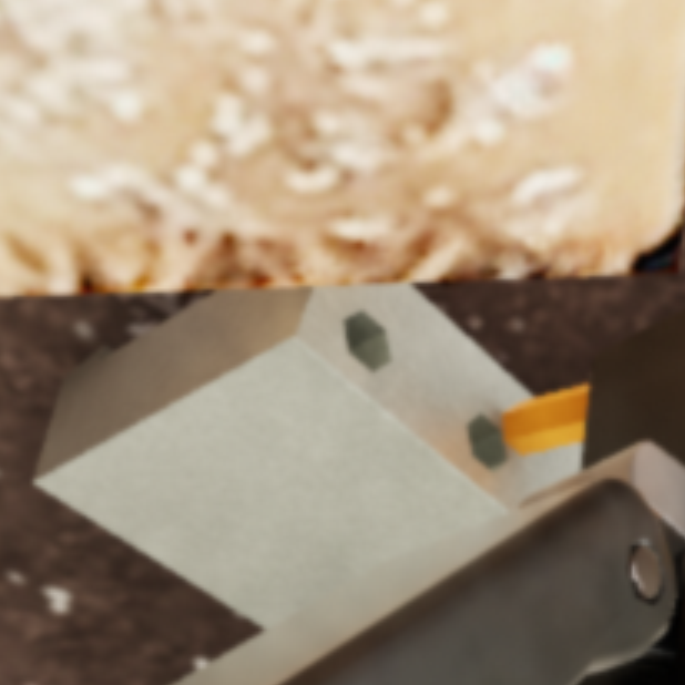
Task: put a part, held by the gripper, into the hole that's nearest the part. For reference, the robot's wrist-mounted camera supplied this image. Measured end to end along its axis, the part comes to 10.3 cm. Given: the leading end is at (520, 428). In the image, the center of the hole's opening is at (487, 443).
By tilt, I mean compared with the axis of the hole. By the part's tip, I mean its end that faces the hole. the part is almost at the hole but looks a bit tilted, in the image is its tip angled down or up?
its tip is angled up.
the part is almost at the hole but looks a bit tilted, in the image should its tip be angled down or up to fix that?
its tip should be angled down.
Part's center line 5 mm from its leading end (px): (545, 422)
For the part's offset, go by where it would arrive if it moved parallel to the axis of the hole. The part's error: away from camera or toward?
Away from the camera.
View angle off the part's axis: 47 degrees
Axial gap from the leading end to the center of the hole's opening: 2 mm
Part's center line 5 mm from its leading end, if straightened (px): (547, 415)
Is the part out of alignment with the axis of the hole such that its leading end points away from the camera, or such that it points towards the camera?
Away
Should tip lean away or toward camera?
toward
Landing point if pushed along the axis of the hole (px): (509, 434)
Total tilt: 14 degrees
